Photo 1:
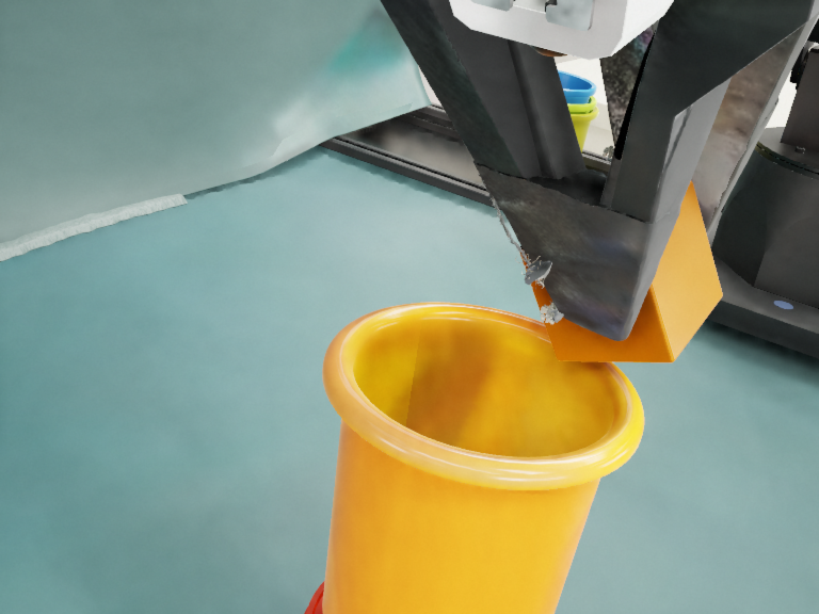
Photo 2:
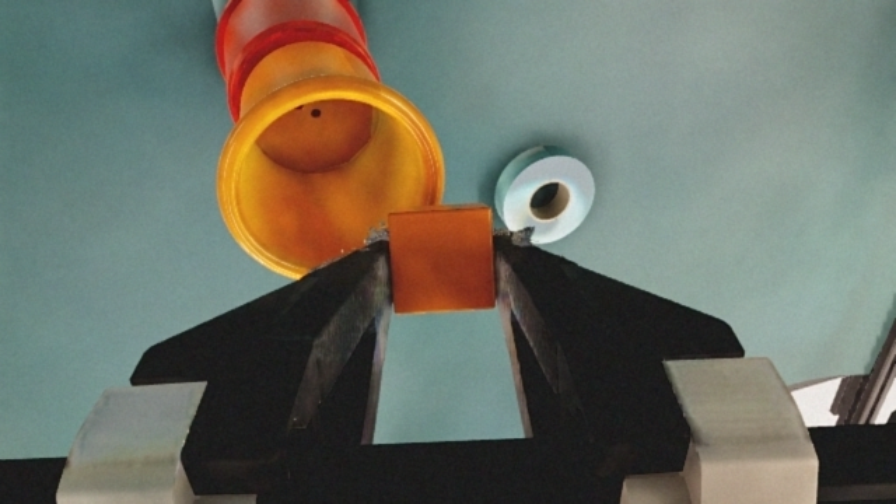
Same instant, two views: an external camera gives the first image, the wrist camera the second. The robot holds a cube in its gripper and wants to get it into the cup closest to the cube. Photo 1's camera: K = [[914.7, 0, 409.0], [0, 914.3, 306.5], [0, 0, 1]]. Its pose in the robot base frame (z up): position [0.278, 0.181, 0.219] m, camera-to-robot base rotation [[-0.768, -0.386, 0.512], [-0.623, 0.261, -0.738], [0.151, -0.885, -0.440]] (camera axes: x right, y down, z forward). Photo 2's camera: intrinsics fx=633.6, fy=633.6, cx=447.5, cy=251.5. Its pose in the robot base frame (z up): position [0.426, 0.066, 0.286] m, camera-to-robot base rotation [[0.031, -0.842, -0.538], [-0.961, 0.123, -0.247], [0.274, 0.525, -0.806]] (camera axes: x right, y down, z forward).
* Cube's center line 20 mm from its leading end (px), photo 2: (442, 259)
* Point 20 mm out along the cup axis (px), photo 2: (349, 229)
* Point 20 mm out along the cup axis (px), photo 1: (506, 274)
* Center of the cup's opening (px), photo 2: (337, 191)
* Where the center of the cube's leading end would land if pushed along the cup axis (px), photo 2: (434, 234)
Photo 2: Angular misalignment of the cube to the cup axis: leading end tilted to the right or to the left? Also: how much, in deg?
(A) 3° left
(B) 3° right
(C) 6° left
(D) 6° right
D
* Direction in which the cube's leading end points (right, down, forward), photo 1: [0.35, 0.87, 0.34]
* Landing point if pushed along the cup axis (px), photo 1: (629, 365)
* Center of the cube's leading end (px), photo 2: (441, 249)
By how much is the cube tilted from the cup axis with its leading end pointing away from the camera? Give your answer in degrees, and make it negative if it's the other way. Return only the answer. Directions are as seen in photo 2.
+29
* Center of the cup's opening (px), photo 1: (484, 371)
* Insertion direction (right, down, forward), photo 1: [-0.15, 0.88, 0.44]
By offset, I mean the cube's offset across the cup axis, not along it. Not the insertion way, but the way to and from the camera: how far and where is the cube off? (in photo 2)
24.3 mm too far from the camera
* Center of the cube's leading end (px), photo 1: (640, 329)
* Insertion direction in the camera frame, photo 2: [-0.27, -0.53, 0.81]
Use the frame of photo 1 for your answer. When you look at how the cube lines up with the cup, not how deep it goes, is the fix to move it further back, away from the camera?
No
